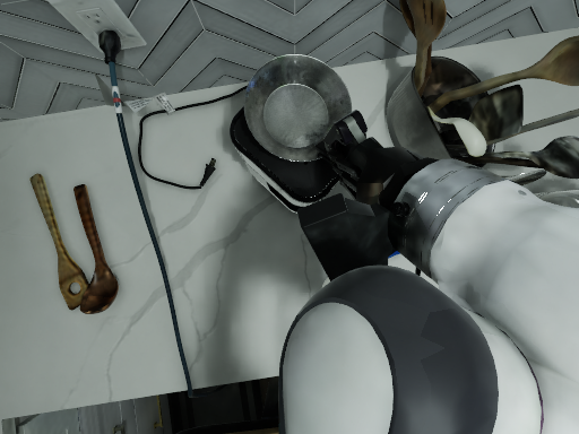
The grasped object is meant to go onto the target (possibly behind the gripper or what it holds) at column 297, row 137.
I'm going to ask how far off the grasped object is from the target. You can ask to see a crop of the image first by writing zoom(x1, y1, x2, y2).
zoom(130, 0, 430, 300)
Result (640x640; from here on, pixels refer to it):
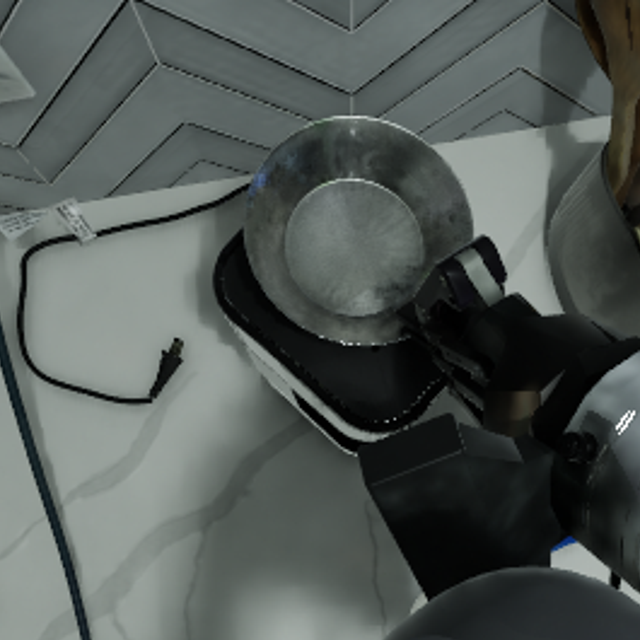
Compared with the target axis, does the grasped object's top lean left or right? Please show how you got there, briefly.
Lower end at (354, 249)
30 mm back along its center line: (360, 228)
If it were straight, that would be at (354, 229)
The difference has a component of 5.7 px right
At about 1.74 px/mm, that's 5.7 / 1.74 = 3.3 mm
Its top leans asin(3.3 / 30) = 6° that way, so its lower end points left
Answer: right
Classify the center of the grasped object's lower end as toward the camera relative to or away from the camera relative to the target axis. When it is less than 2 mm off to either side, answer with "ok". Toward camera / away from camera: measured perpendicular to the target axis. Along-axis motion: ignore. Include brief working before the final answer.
Lower end at (354, 249), target at (357, 293)
Gap along the axis ≈ 20.8 mm
Pushed straight on, it lands at (353, 261)
Its miss has a component of 31.6 px away from the camera
Scale that way ≈ 1.51 px/mm
Offset = 31.6 / 1.51 = 20.9 mm
Answer: away
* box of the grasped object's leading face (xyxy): [283, 180, 424, 319]
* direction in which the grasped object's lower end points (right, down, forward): [-0.10, 0.09, 0.99]
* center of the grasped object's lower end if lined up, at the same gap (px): (358, 282)
